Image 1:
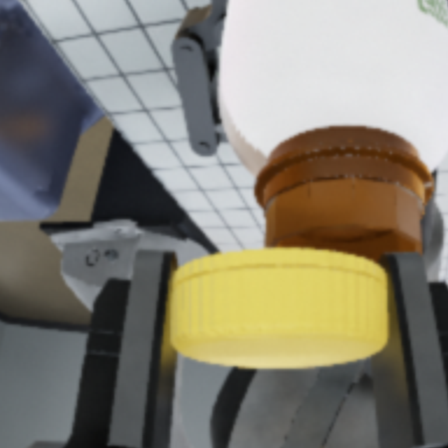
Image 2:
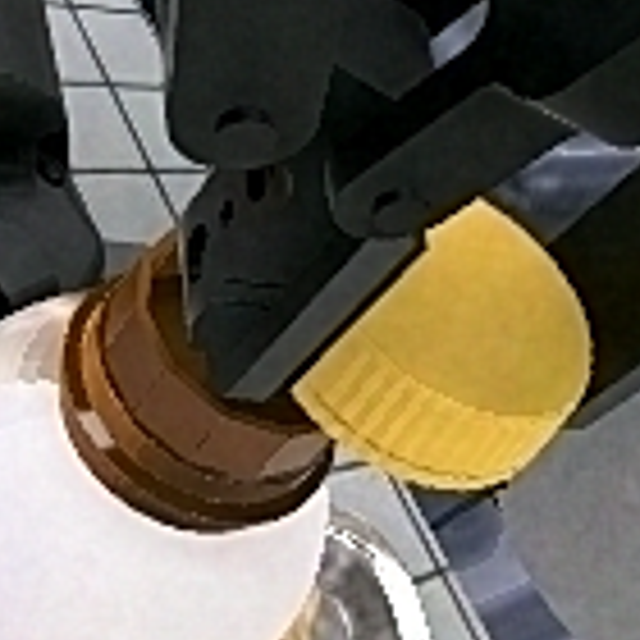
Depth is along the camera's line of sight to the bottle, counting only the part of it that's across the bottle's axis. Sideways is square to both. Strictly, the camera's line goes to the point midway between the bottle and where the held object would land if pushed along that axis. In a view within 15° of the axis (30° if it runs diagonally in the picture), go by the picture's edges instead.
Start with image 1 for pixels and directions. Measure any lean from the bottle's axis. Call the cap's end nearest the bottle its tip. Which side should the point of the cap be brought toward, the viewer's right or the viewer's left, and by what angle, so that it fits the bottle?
The viewer's right, 3°
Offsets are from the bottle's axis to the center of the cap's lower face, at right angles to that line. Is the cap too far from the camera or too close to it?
Too close to the camera, by 11.1 mm.
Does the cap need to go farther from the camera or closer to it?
Farther from the camera, by 11.1 mm.
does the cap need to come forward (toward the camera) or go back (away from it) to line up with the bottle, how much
back, 11.1 mm
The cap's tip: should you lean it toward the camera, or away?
away
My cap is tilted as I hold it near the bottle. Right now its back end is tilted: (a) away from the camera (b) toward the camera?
a
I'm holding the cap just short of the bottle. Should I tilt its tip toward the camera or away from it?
Away from the camera.
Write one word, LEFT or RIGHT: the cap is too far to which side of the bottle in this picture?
LEFT
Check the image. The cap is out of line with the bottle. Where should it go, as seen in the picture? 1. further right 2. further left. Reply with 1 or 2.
1
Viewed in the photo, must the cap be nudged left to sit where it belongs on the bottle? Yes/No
No
